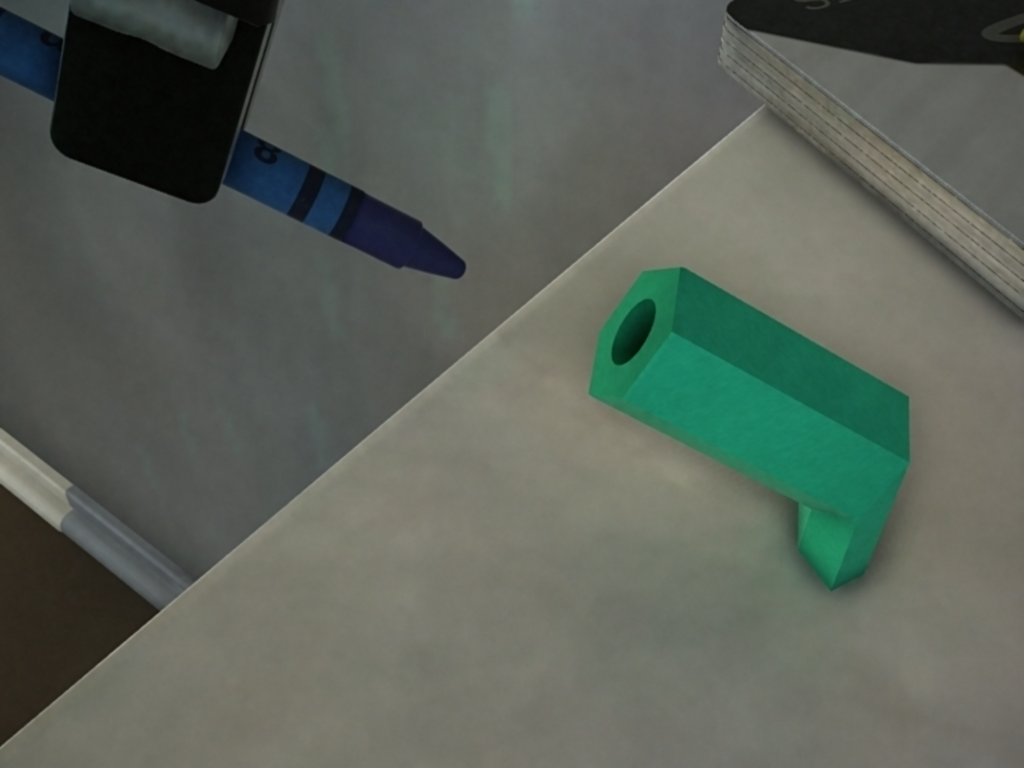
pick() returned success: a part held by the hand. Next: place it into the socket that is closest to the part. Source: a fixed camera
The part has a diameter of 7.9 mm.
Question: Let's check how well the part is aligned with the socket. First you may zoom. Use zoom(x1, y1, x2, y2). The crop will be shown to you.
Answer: zoom(250, 60, 780, 590)
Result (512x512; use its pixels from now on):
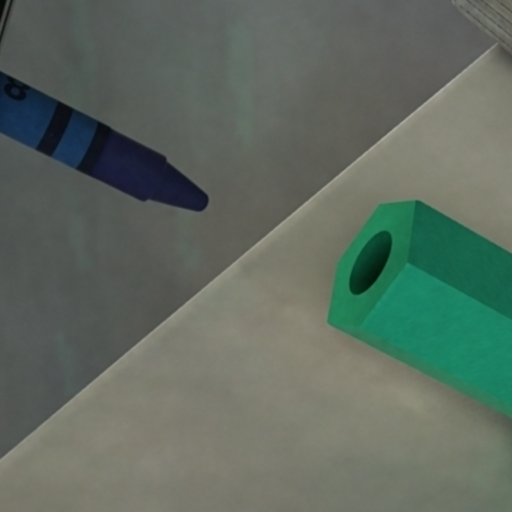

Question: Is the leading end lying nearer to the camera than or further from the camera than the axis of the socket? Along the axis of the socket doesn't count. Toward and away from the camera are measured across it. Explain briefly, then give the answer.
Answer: Leading end at (207, 205), socket at (370, 262)
Gap along the axis ≈ 24.5 mm
Pushed straight in, it lands at (338, 275)
Its miss has a component of 21.7 px further from the camera
Scale that way ≈ 2.48 px/mm
Offset = 21.7 / 2.48 = 8.8 mm
Answer: Further

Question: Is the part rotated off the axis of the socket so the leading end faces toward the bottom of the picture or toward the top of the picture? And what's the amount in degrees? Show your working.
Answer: Leading end at (207, 205)
30 mm back along its center line: (25, 115)
If it were straight, that would be at (28, 110)
The difference has a component of 5.3 px toward the bottom of the picture
At about 6.95 px/mm, that's 5.3 / 6.95 = 0.8 mm
Its tail end leans asin(0.8 / 30) = 2° that way, so its leading end points toward the top of the picture
Answer: Up, 2 degrees

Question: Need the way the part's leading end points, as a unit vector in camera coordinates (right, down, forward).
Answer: [0.86, 0.40, 0.32]

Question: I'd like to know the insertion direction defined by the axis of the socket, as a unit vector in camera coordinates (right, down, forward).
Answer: [0.84, 0.42, 0.33]

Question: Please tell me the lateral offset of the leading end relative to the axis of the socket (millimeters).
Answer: 9.6 mm
